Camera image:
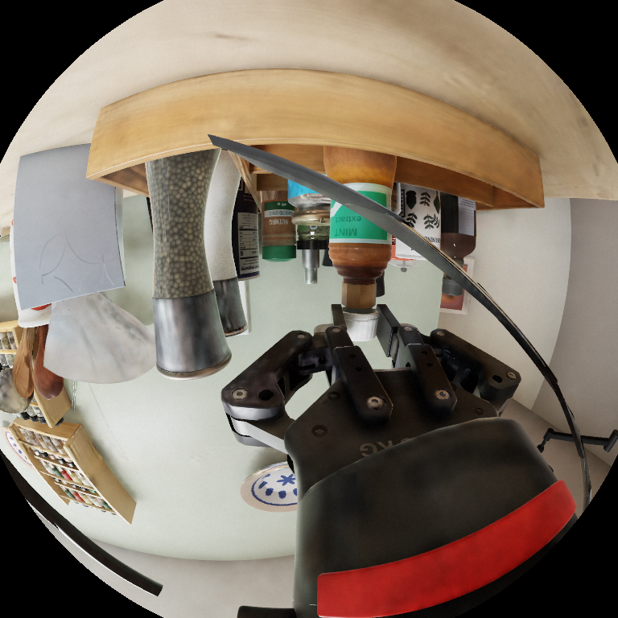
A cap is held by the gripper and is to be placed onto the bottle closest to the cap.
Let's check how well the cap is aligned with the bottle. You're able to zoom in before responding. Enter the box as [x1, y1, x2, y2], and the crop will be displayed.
[290, 280, 390, 380]
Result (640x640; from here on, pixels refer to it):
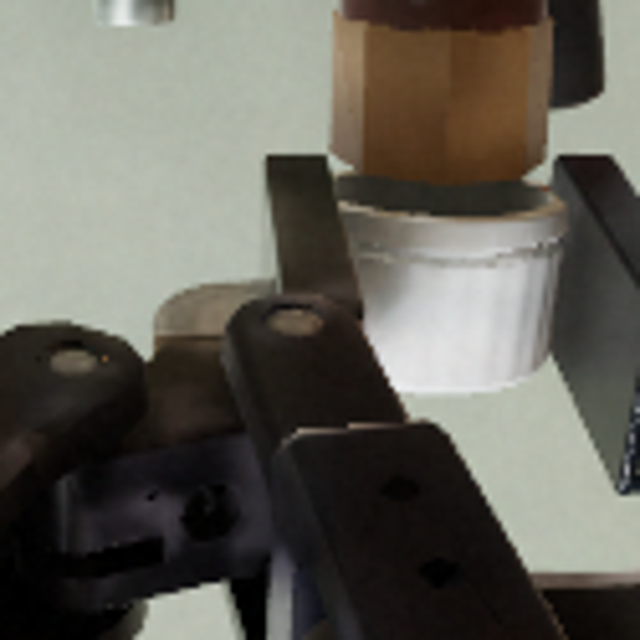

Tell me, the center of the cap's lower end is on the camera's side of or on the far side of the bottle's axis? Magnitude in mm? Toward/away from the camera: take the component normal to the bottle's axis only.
Can't tell exactly from this view: probably between 12.0 mm to the camera's side and 1.0 mm to the camera's side. A closer look or another angle would help.

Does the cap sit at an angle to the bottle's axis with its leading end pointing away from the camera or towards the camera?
away

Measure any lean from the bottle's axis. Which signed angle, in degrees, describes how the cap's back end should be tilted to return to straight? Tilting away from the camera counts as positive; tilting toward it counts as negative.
+4°
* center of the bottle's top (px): [438, 156]
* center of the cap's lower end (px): [437, 191]
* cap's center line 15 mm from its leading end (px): [429, 321]
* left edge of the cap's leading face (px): [303, 184]
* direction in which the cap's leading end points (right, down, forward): [0.01, -0.98, -0.20]
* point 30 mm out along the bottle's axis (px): [424, 402]
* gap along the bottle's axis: 3.1 mm
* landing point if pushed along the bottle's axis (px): [438, 163]
